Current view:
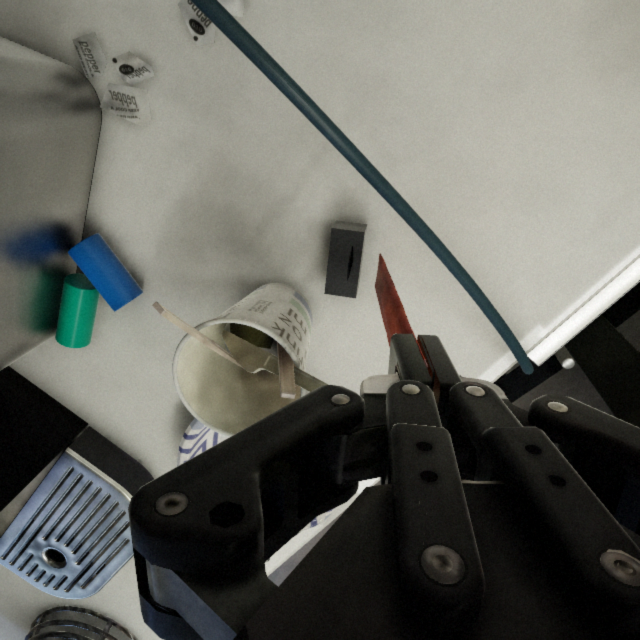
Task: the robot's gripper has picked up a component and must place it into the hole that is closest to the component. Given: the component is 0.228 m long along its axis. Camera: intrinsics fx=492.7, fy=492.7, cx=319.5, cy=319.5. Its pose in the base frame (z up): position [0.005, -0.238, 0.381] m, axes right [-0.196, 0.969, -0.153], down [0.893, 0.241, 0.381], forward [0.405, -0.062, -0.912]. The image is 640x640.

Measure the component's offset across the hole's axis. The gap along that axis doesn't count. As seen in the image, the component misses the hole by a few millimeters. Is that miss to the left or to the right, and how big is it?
To the right, 20.5 mm
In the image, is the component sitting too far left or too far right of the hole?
Right
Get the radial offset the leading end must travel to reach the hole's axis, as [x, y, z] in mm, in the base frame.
[1.2, -20.5, 0.0]
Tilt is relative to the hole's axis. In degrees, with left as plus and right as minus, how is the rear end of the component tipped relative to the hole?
-4°
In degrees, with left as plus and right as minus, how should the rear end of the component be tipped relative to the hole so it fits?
+4°
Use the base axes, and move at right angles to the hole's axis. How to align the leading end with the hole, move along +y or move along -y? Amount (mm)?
-y, 20.5 mm
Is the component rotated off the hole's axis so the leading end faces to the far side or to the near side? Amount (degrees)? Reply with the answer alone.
far side, 8°
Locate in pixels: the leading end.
(377, 269)
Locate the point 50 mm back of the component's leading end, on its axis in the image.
(382, 283)
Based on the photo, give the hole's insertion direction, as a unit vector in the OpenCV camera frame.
[0.15, -0.38, 0.91]
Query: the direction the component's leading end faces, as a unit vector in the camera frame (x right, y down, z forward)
[0.06, -0.27, 0.96]
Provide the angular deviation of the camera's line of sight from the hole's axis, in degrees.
17°
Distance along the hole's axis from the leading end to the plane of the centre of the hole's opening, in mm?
Unclear at this size: probably 0 to 9 mm. A closer look would help.
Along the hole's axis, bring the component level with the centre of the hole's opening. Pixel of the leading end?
(377, 268)
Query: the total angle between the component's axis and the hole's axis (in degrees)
9°
